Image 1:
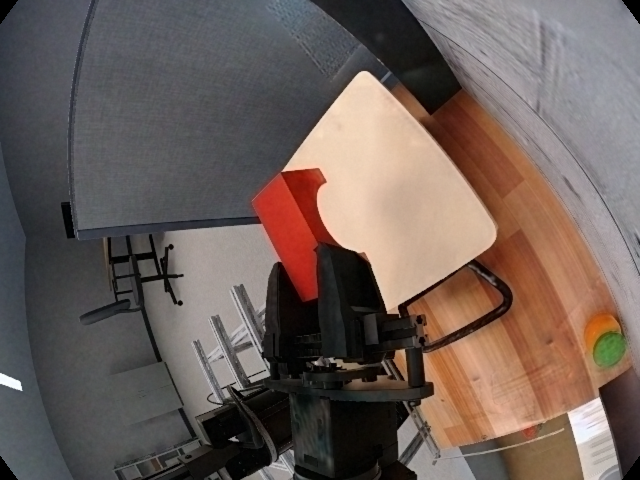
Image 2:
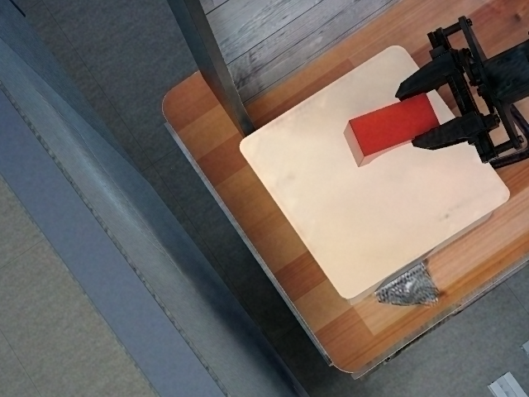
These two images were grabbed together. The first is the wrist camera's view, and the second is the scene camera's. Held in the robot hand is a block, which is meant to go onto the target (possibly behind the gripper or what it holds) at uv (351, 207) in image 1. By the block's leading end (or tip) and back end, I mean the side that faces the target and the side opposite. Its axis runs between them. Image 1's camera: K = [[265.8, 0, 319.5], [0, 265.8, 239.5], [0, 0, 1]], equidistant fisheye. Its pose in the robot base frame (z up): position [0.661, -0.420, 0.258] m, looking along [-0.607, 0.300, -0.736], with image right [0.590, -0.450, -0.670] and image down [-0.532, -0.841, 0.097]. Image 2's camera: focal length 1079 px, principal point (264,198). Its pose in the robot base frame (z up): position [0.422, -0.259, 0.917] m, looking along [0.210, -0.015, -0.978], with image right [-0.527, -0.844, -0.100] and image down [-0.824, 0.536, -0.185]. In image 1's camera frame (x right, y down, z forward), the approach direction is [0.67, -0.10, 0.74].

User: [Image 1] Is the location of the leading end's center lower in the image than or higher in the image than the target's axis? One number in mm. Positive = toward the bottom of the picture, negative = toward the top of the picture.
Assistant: 11.4
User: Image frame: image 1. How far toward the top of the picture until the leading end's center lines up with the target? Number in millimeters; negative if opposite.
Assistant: 11.4
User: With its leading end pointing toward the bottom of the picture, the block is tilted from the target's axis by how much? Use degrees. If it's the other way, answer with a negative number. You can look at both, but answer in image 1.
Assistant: -10.3
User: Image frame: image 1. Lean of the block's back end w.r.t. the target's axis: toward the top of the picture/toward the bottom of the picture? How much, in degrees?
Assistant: 10.3 degrees down
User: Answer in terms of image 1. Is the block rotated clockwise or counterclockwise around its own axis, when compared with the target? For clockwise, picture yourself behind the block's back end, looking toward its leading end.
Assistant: Clockwise
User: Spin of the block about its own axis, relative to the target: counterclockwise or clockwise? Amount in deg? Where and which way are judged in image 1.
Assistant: 9.9 degrees clockwise
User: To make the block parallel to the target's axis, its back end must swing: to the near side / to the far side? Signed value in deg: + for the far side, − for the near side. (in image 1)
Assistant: 3.8
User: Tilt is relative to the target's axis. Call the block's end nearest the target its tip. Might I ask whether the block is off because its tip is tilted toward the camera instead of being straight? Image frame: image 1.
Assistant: No
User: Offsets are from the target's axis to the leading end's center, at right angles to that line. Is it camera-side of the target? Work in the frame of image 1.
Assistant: Yes.
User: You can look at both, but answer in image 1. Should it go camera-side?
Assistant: No.
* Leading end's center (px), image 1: (328,226)
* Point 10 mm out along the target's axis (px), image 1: (342,207)
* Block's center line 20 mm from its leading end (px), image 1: (305,236)
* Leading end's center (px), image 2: (387,136)
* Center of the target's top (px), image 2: (372,169)
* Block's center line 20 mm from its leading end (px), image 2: (393,128)
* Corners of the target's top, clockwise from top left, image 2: (235,143), (402,37), (514,196), (340,307)
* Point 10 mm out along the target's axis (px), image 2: (372,166)
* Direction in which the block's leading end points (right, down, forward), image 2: [-0.08, 0.24, 0.97]
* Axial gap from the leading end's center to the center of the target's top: 44.5 mm
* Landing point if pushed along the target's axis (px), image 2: (387,150)
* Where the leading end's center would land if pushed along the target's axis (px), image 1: (369,223)
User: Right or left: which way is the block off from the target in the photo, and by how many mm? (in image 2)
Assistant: Right, 11.8 mm
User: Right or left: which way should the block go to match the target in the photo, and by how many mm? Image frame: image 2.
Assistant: Left, 11.8 mm
